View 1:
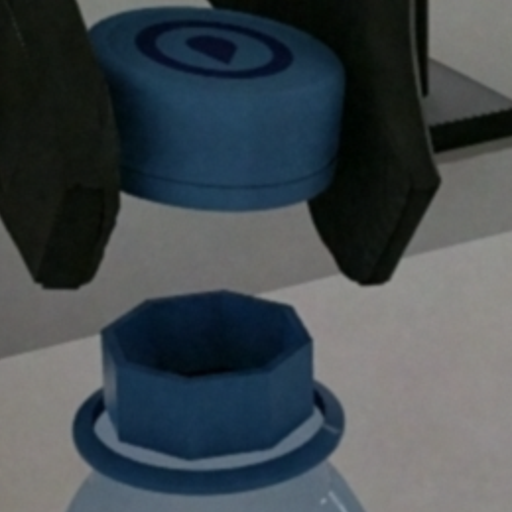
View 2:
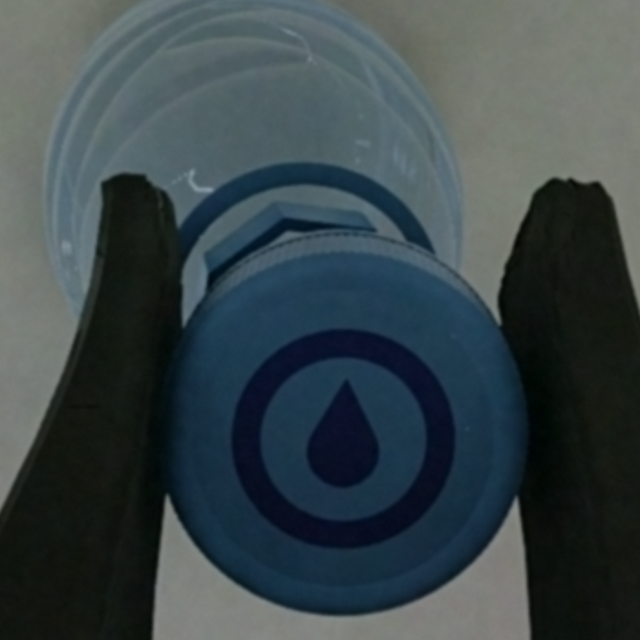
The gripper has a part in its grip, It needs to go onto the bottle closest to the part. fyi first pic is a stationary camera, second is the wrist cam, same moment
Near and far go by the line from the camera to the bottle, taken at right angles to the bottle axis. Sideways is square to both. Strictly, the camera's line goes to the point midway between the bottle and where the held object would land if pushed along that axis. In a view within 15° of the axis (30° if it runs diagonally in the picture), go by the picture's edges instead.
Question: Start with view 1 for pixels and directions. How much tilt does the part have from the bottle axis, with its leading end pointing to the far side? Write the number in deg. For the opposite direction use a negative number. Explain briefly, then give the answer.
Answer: Leading end at (200, 155)
10 mm back along its center line: (210, 75)
If it were straight, that would be at (197, 74)
The difference has a component of 1.0 px to the near side
At about 2.88 px/mm, that's 1.0 / 2.88 = 0.3 mm
Its tail end leans asin(0.3 / 10) = 2° that way, so its leading end points to the far side
=> 2
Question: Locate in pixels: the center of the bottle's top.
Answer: (206, 334)
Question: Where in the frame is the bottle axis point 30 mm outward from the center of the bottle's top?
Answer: (198, 97)
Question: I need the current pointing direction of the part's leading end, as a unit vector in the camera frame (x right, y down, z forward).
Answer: [-0.13, 0.93, 0.33]
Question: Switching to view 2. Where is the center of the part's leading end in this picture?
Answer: (341, 401)
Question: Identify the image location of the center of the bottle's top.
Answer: (312, 332)
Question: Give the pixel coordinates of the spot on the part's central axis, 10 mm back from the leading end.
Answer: (343, 429)
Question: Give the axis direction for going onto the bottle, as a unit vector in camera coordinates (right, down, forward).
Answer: [-0.16, -0.16, 0.98]
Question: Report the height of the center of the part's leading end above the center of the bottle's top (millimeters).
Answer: 22.7 mm
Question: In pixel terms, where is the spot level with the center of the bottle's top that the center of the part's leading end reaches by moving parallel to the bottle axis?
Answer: (311, 334)
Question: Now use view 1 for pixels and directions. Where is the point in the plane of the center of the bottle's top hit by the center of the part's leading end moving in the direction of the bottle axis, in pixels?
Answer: (206, 333)
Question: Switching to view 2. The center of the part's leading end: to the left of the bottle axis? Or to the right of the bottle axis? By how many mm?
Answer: left, 0.2 mm
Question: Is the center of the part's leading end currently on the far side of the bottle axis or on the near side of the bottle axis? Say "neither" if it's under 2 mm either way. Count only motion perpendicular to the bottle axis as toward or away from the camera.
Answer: neither
